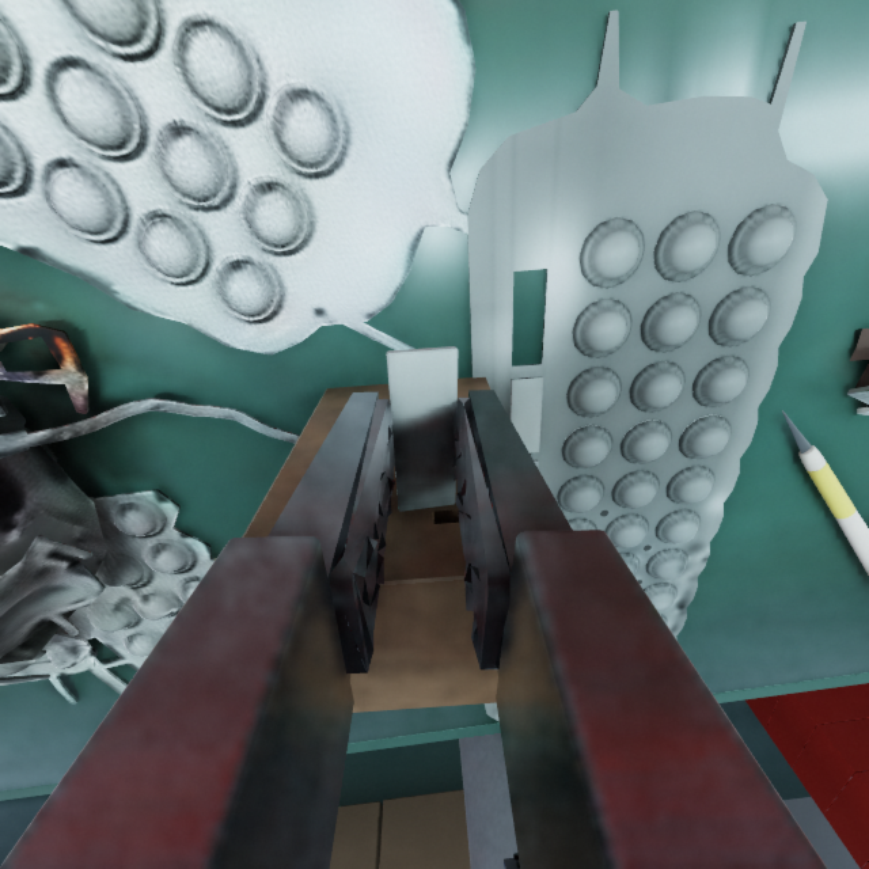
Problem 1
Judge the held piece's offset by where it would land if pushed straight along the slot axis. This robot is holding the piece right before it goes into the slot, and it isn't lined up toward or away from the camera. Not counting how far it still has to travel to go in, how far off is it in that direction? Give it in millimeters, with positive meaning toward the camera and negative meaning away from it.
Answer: -3.1 mm
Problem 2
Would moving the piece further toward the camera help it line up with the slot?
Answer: Yes
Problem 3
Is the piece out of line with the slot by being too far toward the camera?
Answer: No
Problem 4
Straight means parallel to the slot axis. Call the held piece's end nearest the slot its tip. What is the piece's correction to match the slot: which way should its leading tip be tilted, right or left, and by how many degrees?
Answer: Right, 3 degrees
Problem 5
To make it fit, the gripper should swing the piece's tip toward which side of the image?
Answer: Right
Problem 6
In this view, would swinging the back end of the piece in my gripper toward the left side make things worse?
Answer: No
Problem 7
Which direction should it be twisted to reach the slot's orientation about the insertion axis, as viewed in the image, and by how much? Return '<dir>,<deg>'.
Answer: clockwise,9
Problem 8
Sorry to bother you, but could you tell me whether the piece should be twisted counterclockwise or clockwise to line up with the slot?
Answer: Clockwise
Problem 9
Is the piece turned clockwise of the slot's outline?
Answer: No.
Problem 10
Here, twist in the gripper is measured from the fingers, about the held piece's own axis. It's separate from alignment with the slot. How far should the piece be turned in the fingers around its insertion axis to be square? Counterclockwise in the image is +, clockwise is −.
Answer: -10°
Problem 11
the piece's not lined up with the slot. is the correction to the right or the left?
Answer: to the right
